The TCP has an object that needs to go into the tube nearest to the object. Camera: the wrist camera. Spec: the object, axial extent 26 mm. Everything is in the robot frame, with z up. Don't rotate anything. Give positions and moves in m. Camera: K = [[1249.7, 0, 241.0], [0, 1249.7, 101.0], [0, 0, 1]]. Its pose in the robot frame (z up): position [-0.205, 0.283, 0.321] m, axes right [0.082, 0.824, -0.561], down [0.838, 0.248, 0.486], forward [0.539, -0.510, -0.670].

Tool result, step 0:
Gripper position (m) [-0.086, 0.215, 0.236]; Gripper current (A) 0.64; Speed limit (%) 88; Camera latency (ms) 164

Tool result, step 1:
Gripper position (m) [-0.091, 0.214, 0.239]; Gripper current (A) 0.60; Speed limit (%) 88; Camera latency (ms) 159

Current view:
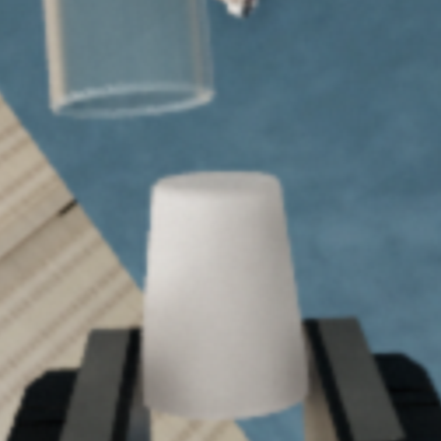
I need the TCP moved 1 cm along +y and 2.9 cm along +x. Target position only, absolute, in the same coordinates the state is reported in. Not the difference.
[-0.062, 0.224, 0.239]
